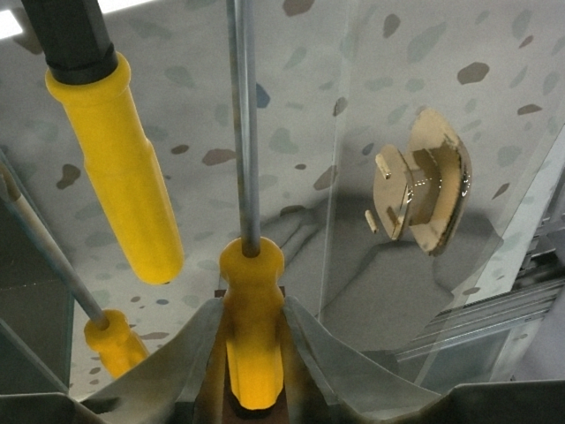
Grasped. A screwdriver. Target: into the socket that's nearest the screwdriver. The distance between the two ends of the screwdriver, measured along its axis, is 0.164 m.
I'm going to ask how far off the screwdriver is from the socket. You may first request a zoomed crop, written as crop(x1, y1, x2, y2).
crop(140, 234, 330, 424)
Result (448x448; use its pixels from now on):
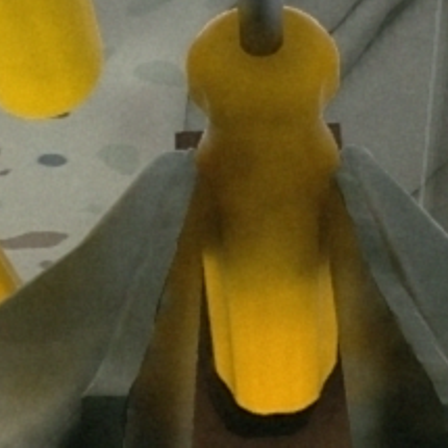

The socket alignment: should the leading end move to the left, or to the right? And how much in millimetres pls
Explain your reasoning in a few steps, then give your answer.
Leading end at [276, 364], socket at [265, 376]
Gap along the axis ≈ 4.1 mm
Pushed straight in, it lands at [277, 374]
Its miss has a component of 11.7 px to the right
Scale that way ≈ 6.57 px/mm
Offset = 11.7 / 6.57 = 1.8 mm
So: 1.8 mm left

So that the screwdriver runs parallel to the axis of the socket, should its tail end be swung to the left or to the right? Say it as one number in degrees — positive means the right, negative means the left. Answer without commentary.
-1

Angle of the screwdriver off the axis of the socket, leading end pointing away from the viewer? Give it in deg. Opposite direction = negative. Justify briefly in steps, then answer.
If it were straight, the screwdriver would be seen about 21° from end-on
It's seen about 30° from end-on
Its tail end leans 30 - 21 = 9° away from the viewer, so its leading end points toward the viewer
So: -9

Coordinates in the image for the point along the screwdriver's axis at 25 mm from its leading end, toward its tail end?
[272, 267]

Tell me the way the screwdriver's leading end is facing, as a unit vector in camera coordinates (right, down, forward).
[-0.01, 0.77, 0.64]

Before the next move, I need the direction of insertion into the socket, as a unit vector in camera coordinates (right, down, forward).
[-0.02, 0.66, 0.75]

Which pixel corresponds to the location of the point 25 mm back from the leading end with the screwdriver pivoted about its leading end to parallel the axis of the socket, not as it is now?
[272, 293]
